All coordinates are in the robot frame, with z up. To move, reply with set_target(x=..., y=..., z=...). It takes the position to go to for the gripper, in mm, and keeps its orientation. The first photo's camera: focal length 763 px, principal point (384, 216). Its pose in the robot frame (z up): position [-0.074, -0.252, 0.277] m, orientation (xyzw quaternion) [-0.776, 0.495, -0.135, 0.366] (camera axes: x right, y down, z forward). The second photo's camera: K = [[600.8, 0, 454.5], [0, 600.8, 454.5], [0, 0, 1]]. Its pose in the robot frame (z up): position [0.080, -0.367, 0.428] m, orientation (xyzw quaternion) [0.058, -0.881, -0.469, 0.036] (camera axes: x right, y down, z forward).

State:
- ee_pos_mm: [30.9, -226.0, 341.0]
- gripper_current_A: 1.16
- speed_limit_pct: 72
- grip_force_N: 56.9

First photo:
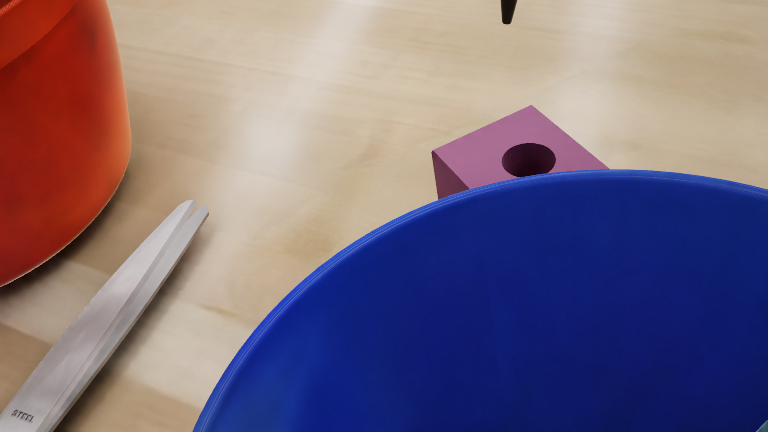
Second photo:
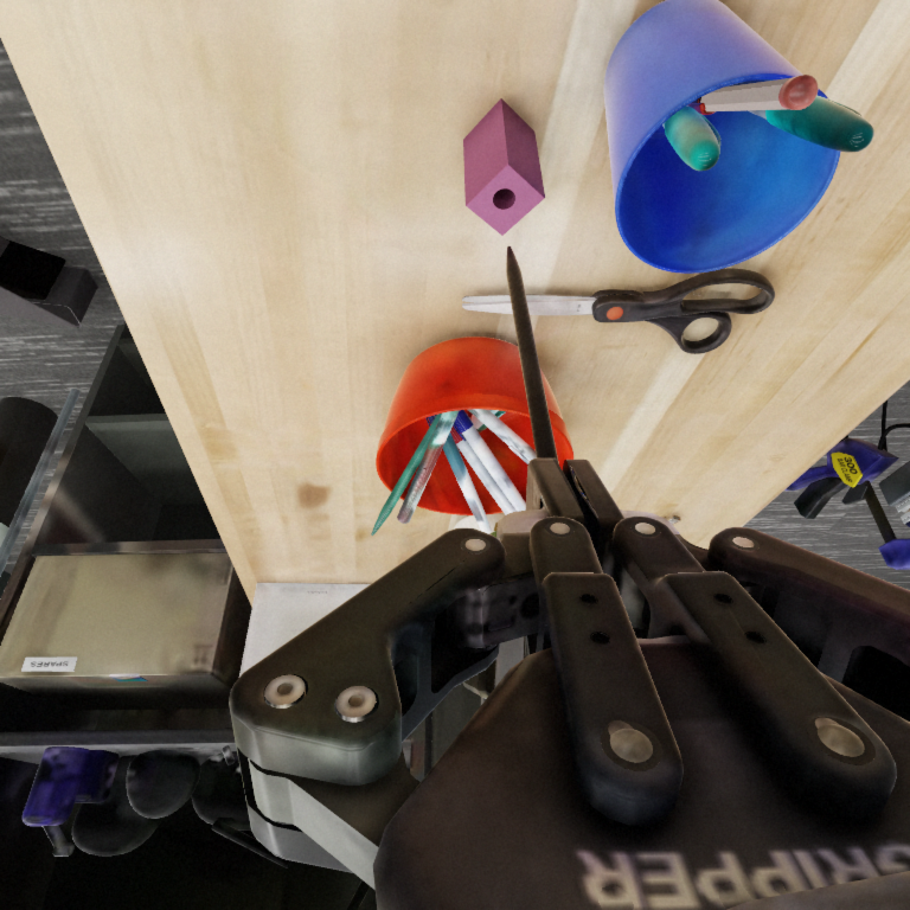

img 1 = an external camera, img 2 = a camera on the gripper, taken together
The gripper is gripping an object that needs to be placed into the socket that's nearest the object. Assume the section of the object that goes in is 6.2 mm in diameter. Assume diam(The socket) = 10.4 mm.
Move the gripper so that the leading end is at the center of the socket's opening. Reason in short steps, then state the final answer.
Now at [30.9, -226.0, 341.0]
Move by [1.0, -2.8, -31.0]
x: 30.9 + 1.0 = 31.9
y: -226.0 - 2.8 = -228.8
z: 341.0 - 31.0 = 310.0
Answer: set_target(x=31.9, y=-228.8, z=310.0)
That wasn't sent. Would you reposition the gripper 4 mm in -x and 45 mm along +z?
set_target(x=26.9, y=-226.0, z=386.0)
